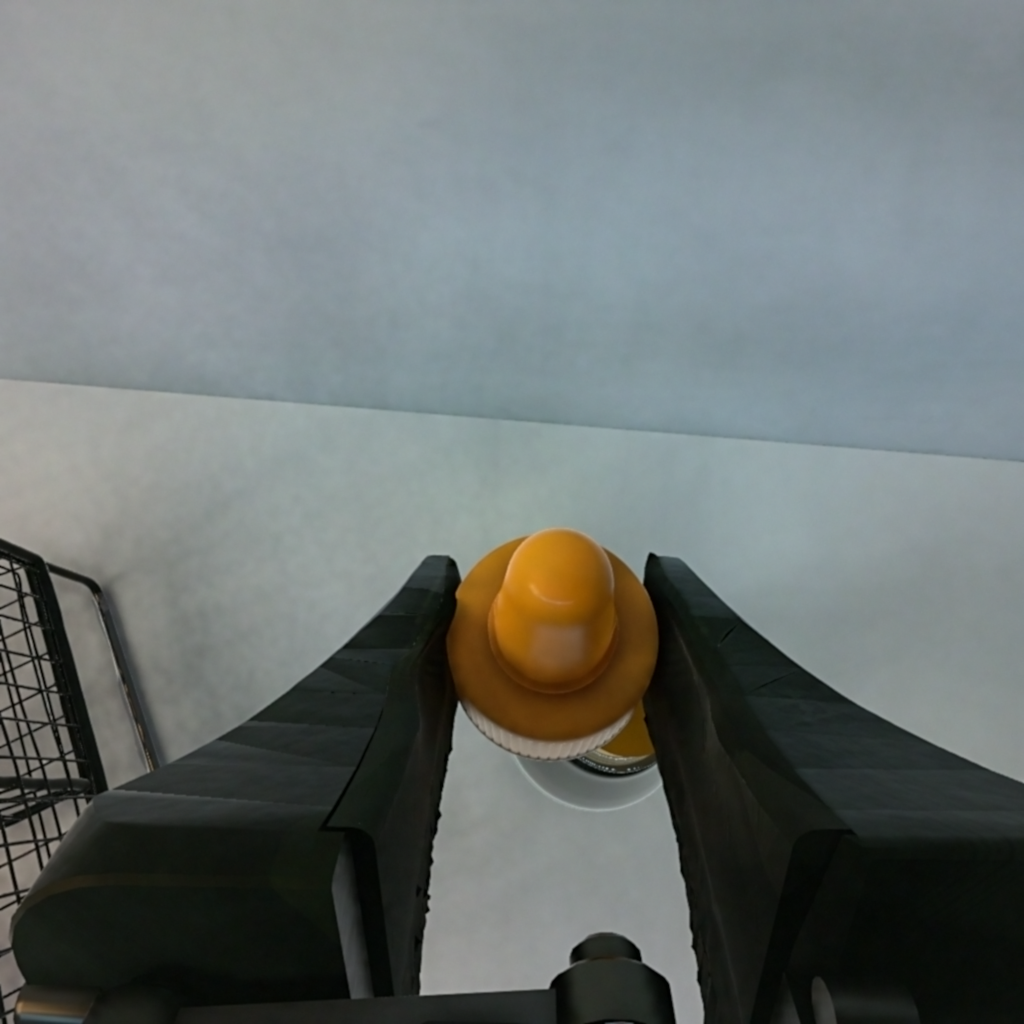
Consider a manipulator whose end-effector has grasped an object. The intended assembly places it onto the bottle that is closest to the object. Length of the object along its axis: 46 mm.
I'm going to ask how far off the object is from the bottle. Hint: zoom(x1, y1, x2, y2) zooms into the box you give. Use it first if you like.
zoom(260, 450, 780, 970)
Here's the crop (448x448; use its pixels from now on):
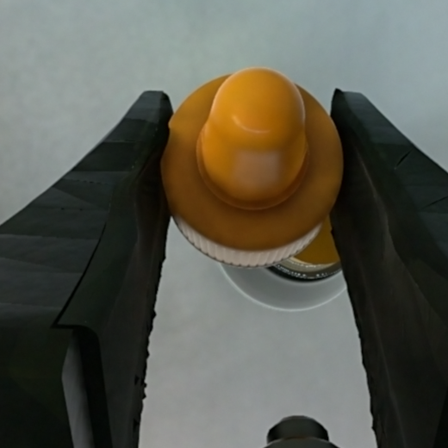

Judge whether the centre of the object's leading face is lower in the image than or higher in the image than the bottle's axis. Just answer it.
higher

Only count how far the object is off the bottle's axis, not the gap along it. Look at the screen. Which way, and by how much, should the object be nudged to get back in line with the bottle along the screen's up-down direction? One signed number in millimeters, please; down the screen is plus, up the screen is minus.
+2.7 mm

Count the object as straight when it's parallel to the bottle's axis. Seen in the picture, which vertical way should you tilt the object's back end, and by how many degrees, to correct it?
Down, 5°

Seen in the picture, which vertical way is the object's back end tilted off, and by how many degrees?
Up, 5°

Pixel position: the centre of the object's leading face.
[248, 180]

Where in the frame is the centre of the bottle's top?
[317, 209]

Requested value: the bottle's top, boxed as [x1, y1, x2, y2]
[264, 156, 369, 264]

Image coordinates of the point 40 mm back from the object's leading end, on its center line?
[260, 117]

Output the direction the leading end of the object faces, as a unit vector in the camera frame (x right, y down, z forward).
[0.01, 0.40, 0.92]

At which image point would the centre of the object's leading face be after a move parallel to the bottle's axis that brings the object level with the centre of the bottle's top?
[242, 198]

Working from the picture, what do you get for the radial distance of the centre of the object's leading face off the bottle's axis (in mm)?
18.2 mm
